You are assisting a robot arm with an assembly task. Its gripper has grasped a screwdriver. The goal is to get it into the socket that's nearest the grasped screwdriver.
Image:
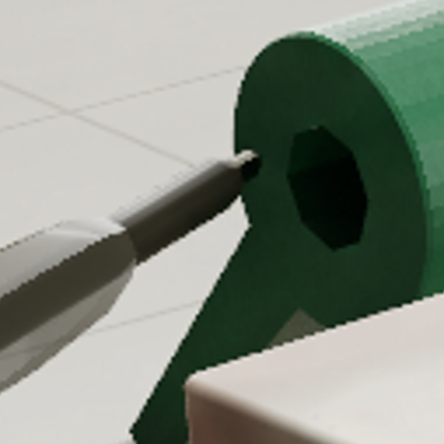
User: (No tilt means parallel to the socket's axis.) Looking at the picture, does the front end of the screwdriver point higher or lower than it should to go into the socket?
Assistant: higher
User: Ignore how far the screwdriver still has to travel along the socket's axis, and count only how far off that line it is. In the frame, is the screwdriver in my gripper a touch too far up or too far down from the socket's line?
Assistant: up
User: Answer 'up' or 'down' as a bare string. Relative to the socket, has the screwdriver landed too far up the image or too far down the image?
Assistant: up
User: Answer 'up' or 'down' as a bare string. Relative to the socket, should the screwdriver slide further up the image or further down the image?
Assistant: down
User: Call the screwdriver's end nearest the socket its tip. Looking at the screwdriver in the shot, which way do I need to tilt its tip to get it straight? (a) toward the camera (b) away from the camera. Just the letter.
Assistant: a
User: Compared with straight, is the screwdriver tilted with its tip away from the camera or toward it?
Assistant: It's tilted with its tip away from the camera.
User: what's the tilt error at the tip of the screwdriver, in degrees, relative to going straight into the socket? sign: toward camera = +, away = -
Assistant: -21°
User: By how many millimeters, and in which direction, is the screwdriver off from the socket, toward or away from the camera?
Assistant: 8.5 mm away from the camera
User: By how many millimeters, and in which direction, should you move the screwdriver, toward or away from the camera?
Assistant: 8.5 mm toward the camera
